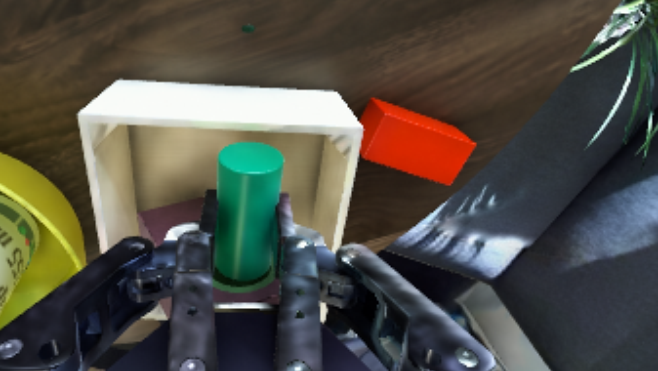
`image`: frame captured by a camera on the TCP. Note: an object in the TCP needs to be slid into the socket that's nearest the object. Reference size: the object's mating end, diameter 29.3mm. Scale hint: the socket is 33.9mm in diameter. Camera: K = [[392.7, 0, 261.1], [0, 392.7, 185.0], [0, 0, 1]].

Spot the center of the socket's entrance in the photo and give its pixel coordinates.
x=239, y=263

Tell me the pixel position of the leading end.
x=243, y=260

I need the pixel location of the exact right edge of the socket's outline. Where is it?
x=272, y=264

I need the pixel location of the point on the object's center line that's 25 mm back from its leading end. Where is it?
x=245, y=222

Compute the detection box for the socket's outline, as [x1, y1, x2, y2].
[206, 243, 272, 286]

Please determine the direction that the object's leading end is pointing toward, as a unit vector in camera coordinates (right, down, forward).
[-0.06, 0.84, 0.54]

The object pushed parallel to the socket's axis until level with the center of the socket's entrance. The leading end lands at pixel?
x=242, y=263

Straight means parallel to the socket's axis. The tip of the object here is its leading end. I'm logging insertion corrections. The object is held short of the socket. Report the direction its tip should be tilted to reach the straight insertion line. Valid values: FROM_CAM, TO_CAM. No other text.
TO_CAM
